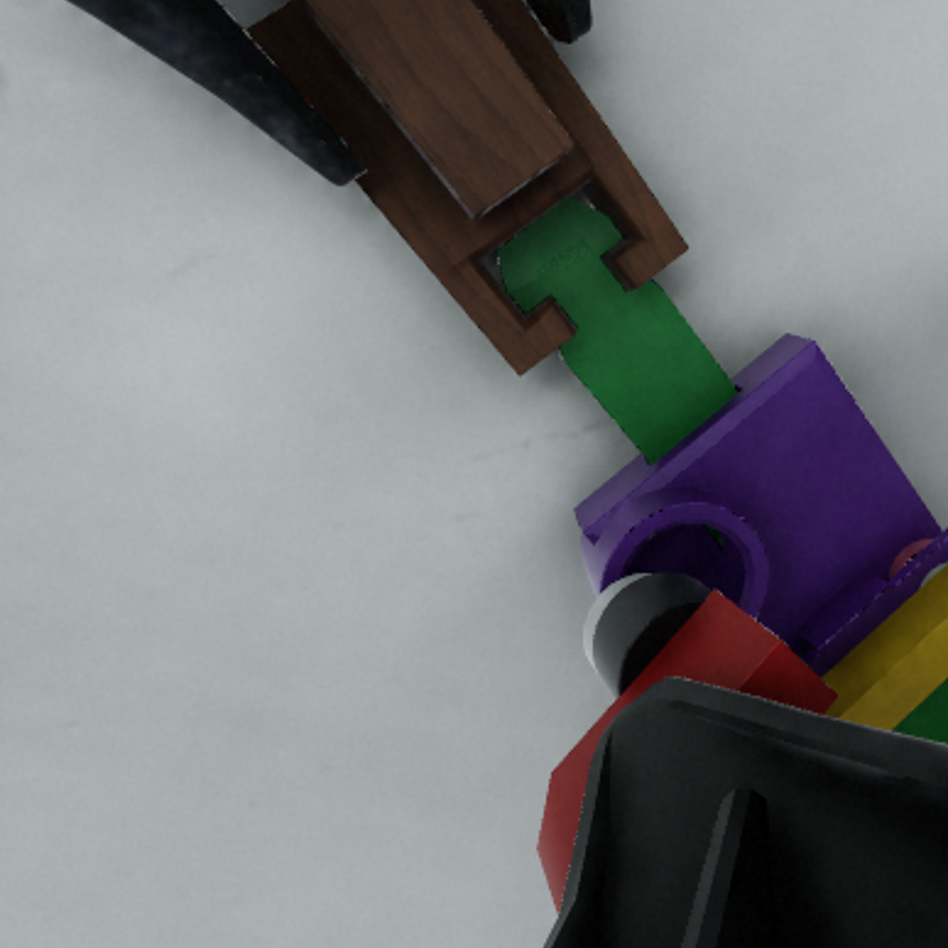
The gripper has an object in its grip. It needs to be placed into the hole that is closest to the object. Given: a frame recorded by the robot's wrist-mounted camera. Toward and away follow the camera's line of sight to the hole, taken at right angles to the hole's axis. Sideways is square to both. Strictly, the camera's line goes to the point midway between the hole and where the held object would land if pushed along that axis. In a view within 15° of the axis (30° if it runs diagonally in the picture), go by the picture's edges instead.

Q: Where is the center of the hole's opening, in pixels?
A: x=688, y=586

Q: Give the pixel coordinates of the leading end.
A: x=636, y=624

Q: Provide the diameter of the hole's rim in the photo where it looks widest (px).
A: 138

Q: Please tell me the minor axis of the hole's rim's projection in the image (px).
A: 120

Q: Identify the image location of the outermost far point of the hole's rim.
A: x=715, y=638

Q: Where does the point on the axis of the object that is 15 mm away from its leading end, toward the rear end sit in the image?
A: x=662, y=654

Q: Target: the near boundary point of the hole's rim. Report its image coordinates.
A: x=658, y=530

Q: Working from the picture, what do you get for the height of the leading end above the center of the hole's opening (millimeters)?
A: 4

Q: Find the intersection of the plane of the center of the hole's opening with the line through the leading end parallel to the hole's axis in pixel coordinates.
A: x=632, y=616

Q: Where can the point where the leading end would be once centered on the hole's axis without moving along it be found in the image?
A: x=693, y=593

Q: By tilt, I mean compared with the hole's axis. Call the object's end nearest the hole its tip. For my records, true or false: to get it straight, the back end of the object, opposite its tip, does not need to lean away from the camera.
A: False

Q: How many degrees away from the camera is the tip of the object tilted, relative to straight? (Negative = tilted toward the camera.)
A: 2.0°

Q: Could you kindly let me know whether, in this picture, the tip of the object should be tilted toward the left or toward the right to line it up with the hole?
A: The tip should be tilted toward the right.

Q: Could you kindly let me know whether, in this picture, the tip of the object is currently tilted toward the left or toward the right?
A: The tip is tilted toward the left.

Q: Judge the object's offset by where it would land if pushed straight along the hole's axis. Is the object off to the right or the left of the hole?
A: It's off to the left.

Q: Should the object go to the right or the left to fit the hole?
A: It should go to the right.

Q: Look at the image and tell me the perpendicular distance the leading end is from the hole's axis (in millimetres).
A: 12
